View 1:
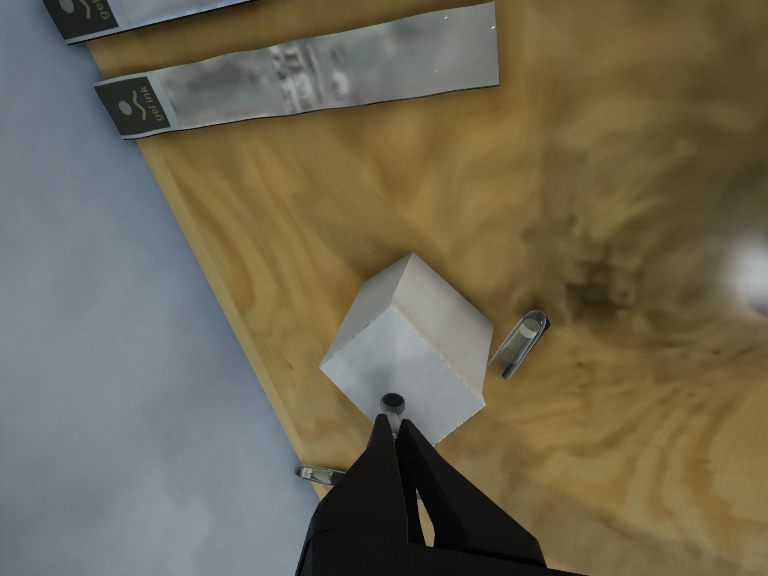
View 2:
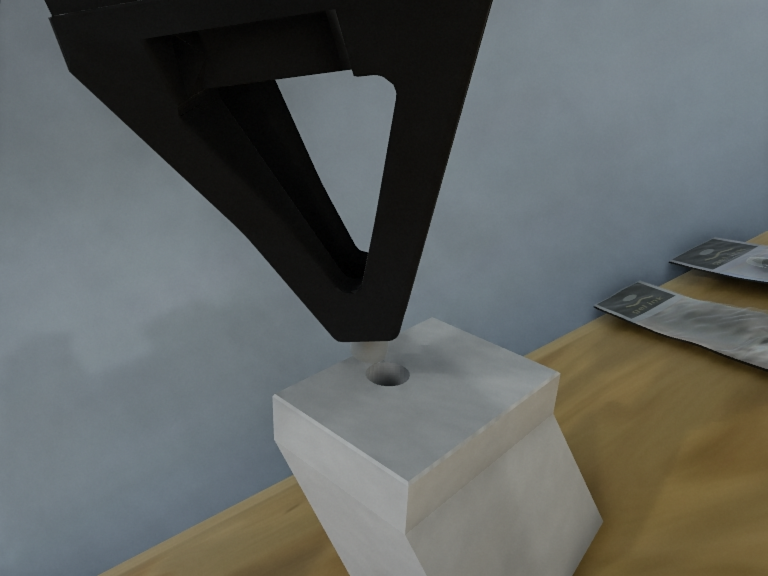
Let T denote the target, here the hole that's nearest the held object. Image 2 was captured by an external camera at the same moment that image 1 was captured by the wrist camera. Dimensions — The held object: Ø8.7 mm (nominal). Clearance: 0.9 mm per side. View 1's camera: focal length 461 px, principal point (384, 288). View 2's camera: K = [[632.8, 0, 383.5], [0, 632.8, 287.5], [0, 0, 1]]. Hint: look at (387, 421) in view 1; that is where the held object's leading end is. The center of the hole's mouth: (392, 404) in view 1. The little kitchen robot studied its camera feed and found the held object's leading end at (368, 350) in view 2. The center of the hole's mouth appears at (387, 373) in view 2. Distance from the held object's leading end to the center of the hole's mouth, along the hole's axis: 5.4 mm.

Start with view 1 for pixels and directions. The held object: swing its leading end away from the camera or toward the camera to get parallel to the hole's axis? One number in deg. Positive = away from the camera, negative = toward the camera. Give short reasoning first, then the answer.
Leading end at (387, 421)
10 mm back along its center line: (391, 431)
If it were straight, that would be at (386, 434)
The difference has a component of 3.4 px toward the camera
At about 2.43 px/mm, that's 3.4 / 2.43 = 1.4 mm
Its tail end leans asin(1.4 / 10) = 8° that way, so its leading end points away from the camera
So: -8

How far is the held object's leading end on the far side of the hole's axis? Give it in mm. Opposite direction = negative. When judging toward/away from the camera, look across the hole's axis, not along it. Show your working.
View 1: leading end at (387, 421), hole at (392, 404)
View 2: leading end at (368, 350), hole at (387, 373)
Let g be the gap along the axis, d the offset away from view 1's camera, and s the offset to the right in view 1
s ≈ -1.2 mm
In view 1 it looks 6.6 mm out along the axis: 0.44 g + 0.9 d + 0.01 s = 6.6
In view 2 it looks 5.2 mm out along the axis: 0.85 g - 0.01 d - 0.53 s = 5.2
Solving: g = 5.4 mm, d = 4.7 mm
So: 4.7

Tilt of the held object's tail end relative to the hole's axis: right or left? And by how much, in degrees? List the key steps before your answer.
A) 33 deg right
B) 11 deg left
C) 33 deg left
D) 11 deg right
Leading end at (387, 421)
10 mm back along its center line: (391, 431)
If it were straight, that would be at (386, 434)
The difference has a component of 5.0 px right
At about 2.66 px/mm, that's 5.0 / 2.66 = 1.9 mm
Its tail end leans asin(1.9 / 10) = 11° that way, so its leading end points left
So: D

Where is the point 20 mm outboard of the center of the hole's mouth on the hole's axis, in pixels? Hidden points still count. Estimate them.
(390, 429)

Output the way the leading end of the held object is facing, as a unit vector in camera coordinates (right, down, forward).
[-0.14, -0.08, 0.99]

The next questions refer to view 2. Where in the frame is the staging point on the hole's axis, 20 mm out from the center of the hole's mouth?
(391, 297)

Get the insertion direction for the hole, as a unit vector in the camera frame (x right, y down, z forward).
[-0.04, 0.91, 0.41]

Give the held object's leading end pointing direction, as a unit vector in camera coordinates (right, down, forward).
[-0.18, 0.80, 0.57]

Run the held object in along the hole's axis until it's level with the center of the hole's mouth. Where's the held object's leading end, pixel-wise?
(367, 370)

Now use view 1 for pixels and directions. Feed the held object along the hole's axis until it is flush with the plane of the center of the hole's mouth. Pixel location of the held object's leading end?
(388, 415)
